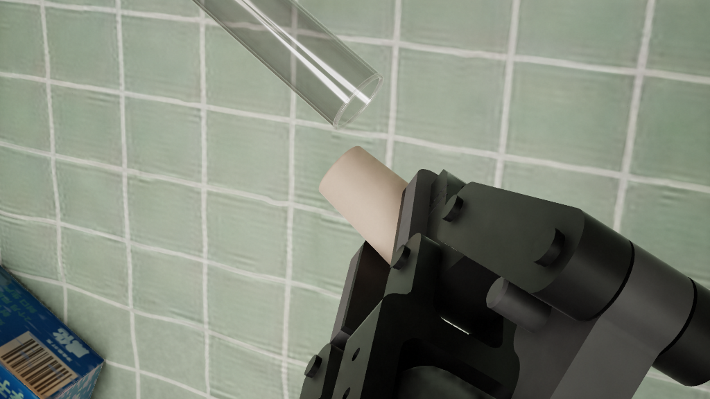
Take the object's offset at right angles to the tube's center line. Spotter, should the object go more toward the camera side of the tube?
No

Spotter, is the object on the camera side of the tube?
Yes

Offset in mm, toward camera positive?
16 mm

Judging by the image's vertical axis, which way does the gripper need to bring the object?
Up

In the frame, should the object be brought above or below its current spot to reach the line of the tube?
Above

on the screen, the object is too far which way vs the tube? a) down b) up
a
